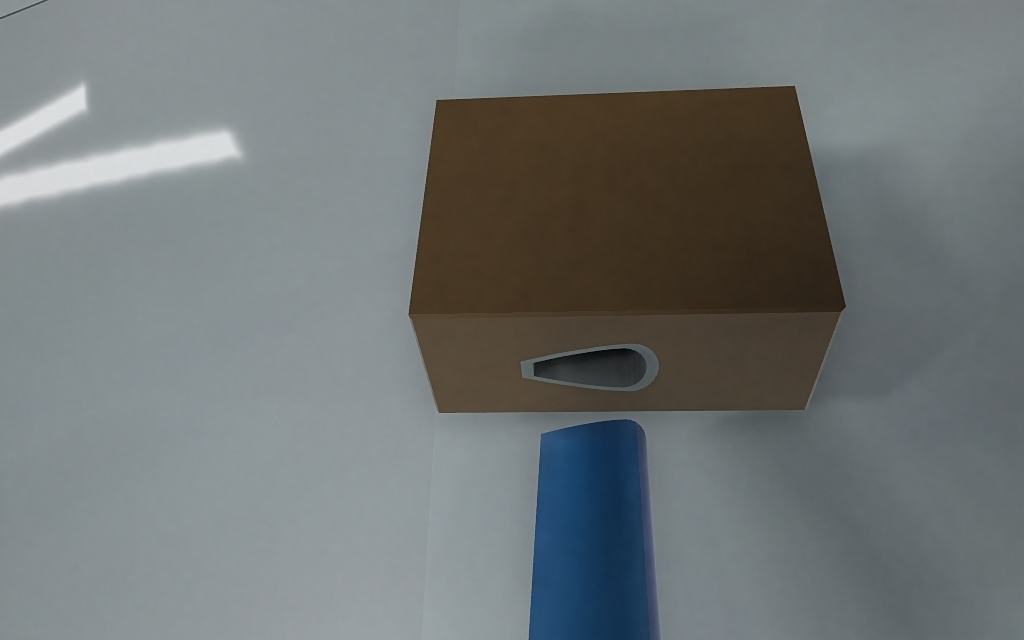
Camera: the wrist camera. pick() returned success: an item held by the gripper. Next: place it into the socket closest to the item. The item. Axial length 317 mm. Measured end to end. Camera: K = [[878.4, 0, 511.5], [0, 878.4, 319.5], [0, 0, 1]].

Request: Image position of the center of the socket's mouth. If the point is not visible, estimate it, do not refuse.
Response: x=589, y=368
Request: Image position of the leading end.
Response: x=593, y=441
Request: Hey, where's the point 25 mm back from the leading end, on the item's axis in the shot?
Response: x=595, y=615
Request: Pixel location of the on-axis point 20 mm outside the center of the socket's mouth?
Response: x=592, y=508
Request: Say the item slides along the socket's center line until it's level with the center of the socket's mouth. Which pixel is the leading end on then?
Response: x=592, y=362
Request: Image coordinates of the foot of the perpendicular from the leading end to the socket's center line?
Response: x=591, y=447
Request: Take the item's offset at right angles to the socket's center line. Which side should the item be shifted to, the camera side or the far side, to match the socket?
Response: The far side, 1.6 mm.
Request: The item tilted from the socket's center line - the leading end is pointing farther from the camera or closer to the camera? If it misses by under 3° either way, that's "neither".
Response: Farther
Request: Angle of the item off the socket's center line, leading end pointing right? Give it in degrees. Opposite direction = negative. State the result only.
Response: 1
